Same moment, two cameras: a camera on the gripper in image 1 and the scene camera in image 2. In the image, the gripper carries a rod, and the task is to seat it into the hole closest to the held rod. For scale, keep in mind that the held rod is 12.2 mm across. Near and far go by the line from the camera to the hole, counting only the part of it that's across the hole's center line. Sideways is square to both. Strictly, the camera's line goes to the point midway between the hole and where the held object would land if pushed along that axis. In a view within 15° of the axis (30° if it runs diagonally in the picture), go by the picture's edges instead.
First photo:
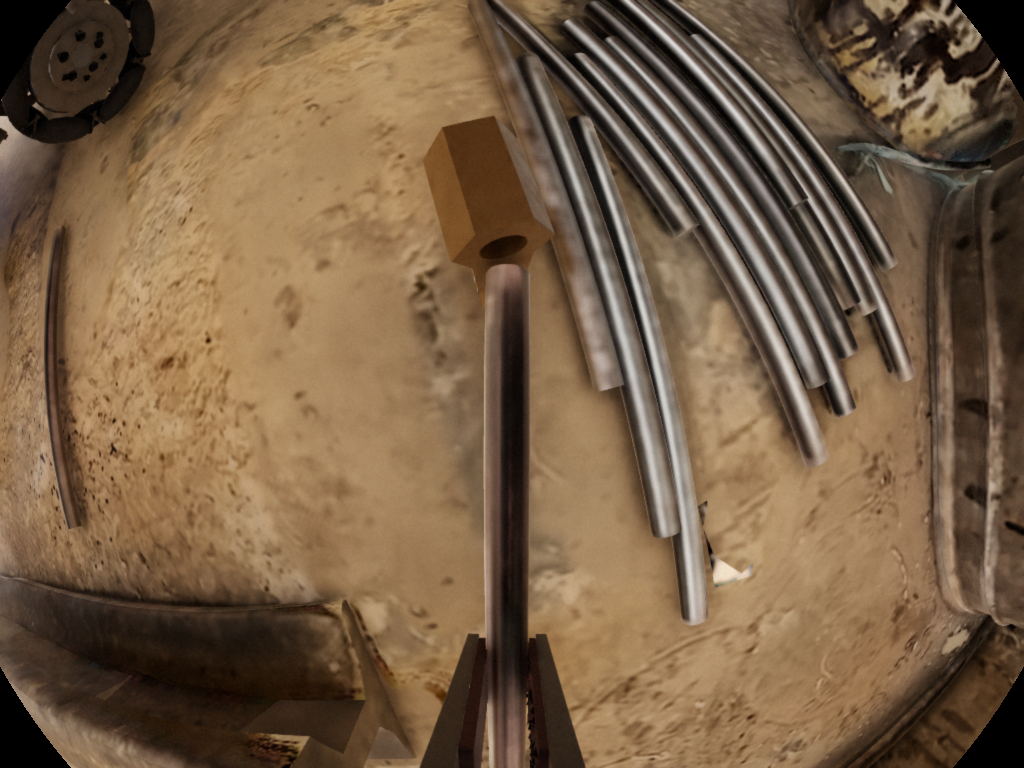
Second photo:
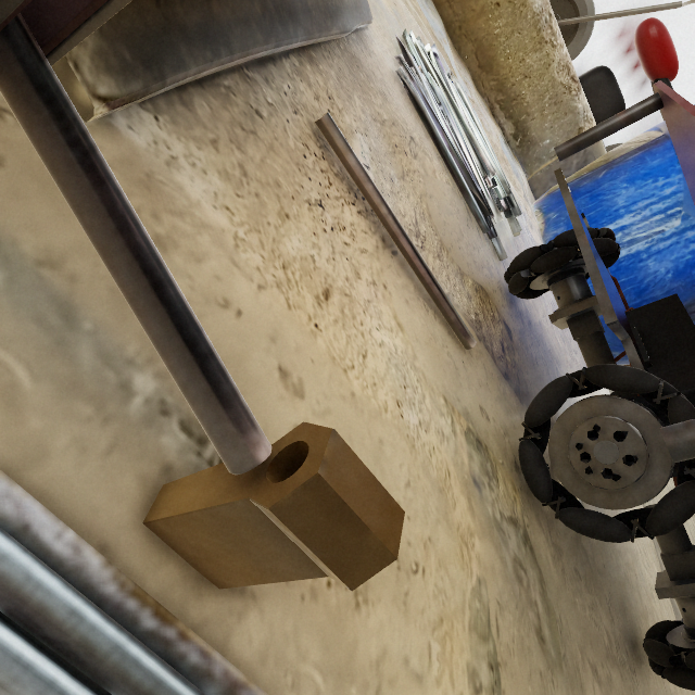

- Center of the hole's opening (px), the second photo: (287, 461)
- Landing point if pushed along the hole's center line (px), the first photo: (504, 260)
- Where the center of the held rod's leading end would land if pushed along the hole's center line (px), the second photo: (260, 470)
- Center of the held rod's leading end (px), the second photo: (252, 462)

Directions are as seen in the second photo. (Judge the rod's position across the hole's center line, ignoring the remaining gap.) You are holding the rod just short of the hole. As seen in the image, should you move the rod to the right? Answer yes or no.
Yes
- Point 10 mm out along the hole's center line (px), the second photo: (262, 435)
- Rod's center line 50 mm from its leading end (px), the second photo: (150, 289)
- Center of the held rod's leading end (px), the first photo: (507, 270)
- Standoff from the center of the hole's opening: 3.4 mm
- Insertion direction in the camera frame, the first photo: [-0.29, -0.96, 0.07]

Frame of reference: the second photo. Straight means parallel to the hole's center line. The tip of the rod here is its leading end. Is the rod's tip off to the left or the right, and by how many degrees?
The left, 13°

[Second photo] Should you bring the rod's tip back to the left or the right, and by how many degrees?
The right, 13°

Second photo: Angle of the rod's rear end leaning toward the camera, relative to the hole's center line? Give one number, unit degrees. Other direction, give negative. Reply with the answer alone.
-11

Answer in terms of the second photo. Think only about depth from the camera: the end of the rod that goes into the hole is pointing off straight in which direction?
Toward the camera
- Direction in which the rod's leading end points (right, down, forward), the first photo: [0.00, -1.00, 0.09]
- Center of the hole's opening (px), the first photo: (503, 247)

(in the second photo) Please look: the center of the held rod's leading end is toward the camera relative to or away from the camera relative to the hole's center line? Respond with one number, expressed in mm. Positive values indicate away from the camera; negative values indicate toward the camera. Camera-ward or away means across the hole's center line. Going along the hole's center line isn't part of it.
6.5

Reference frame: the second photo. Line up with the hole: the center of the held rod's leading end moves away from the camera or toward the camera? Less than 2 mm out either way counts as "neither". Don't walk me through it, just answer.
Toward

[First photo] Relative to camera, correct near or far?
Near

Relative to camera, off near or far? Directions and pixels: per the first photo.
Far
